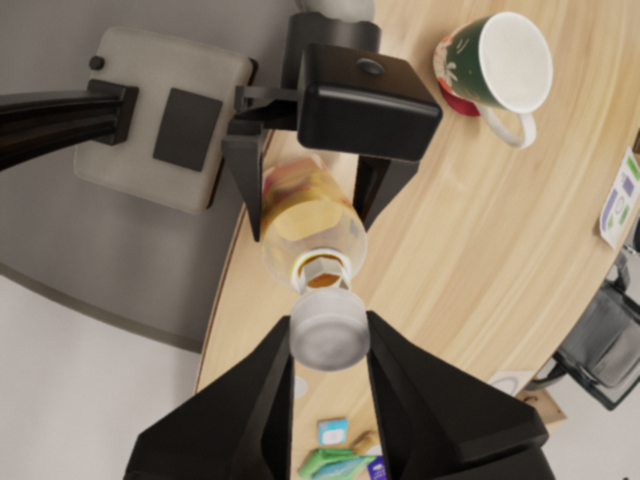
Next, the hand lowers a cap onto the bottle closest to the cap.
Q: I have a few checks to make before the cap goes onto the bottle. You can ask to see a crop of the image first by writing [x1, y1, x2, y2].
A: [250, 210, 410, 370]
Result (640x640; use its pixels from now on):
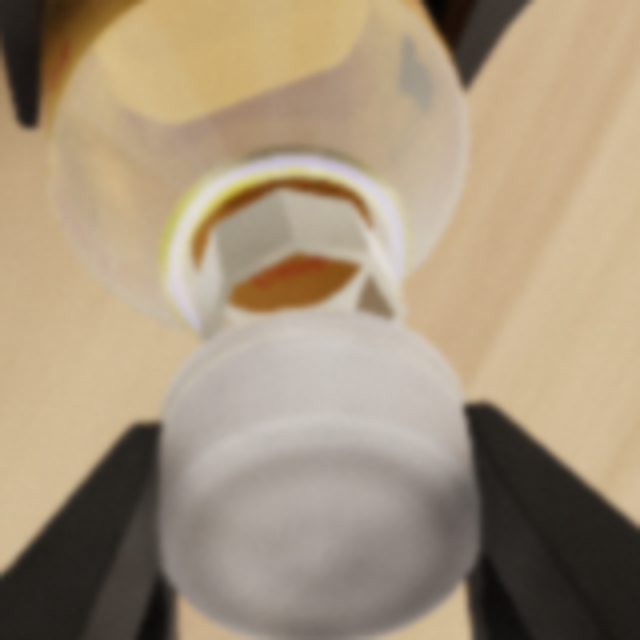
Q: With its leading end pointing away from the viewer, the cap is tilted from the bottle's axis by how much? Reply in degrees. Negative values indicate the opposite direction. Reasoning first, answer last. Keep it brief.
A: If it were straight, the cap would be seen about 41° from end-on
It's seen about 40° from end-on
Its back end leans 41 - 40 = 1° toward the viewer, so its leading end points away from the viewer
So: 1
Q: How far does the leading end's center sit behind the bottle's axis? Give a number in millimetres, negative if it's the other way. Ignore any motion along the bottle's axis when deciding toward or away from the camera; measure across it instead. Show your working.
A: Leading end at (313, 434), bottle at (305, 328)
Gap along the axis ≈ 24.7 mm
Pushed straight on, it lands at (278, 295)
Its miss has a component of 39.0 px toward the viewer
Scale that way ≈ 7.14 px/mm
Offset = 39.0 / 7.14 = 5.5 mm
So: -5.5
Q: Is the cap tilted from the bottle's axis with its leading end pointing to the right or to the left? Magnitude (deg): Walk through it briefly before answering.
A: Leading end at (313, 434)
10 mm back along its center line: (318, 504)
If it were straight, that would be at (331, 503)
The difference has a component of 12.8 px to the left
At about 11.16 px/mm, that's 12.8 / 11.16 = 1.1 mm
Its back end leans asin(1.1 / 10) = 6° that way, so its leading end points to the right
So: right, 6 deg
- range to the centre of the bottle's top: 14.1 cm
